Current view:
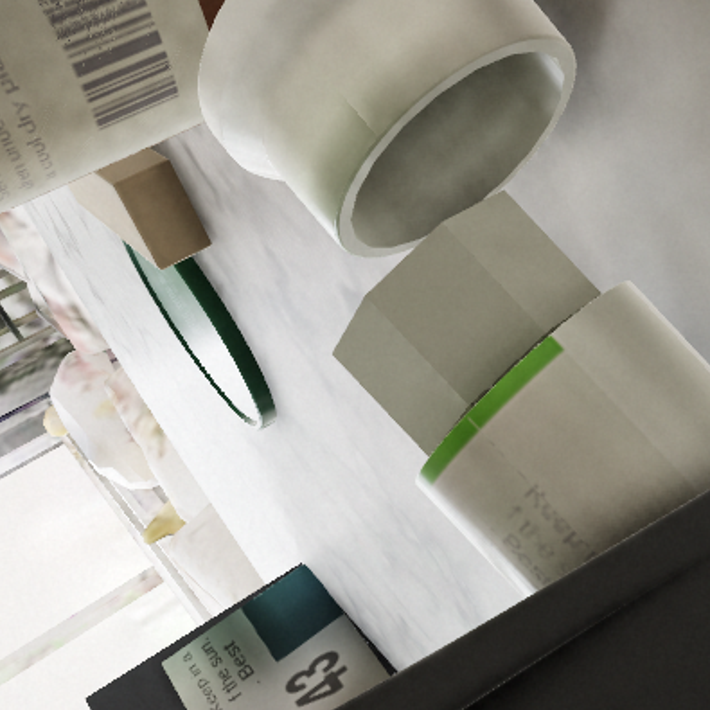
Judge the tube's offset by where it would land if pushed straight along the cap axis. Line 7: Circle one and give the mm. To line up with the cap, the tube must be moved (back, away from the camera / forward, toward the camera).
Forward, toward the camera, 2.1 mm

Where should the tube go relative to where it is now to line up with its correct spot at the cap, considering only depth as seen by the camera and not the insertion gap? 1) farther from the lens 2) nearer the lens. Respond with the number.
2

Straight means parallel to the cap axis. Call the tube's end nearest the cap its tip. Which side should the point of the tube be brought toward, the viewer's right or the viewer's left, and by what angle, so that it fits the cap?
The viewer's right, 4°

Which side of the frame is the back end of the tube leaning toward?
Right

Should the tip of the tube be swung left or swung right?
It should be swung right.

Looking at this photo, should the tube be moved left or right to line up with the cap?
It should be moved right.

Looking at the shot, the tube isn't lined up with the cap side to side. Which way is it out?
Left

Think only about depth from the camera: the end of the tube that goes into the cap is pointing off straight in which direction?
Toward the camera

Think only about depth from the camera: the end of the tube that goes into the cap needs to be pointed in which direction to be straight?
Away from the camera
